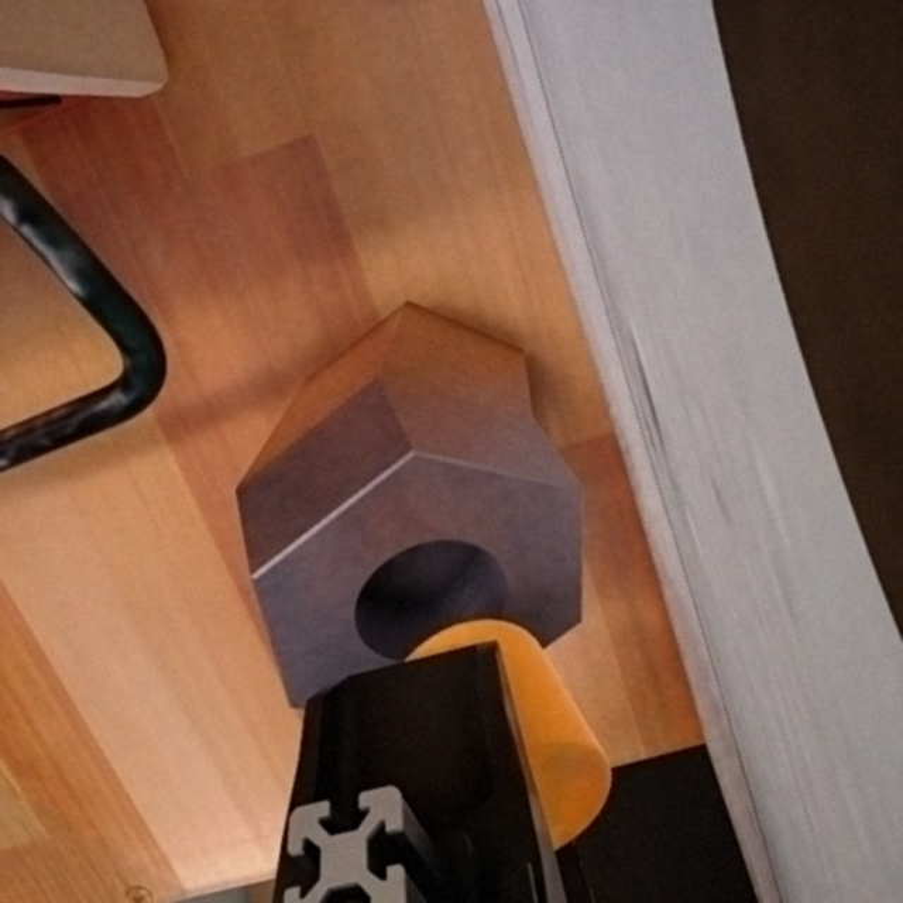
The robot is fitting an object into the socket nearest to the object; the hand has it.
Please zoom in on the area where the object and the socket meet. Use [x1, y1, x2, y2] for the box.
[300, 440, 640, 780]
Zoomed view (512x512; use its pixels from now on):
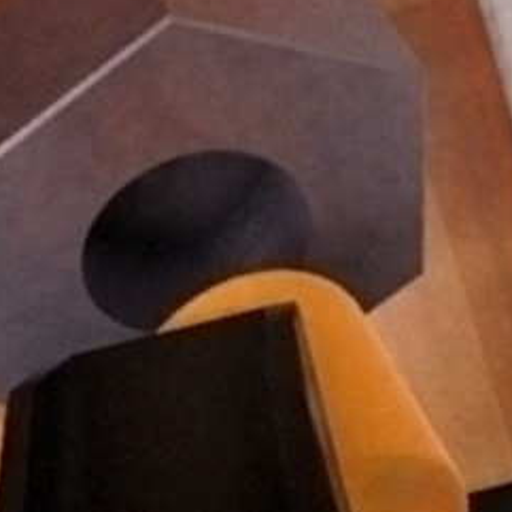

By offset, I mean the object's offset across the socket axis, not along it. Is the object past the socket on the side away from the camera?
Yes

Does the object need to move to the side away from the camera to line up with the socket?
No

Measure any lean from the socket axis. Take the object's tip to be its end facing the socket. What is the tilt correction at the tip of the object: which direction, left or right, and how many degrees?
Right, 3°

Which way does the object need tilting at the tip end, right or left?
Right

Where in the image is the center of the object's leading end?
(249, 359)

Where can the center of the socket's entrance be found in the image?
(200, 245)

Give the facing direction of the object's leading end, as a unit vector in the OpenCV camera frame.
[-0.34, -0.53, 0.78]

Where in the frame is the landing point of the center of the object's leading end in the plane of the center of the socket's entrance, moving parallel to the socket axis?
(208, 260)

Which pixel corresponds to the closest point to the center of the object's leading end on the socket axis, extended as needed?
(241, 344)

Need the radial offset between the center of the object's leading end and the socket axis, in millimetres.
3 mm
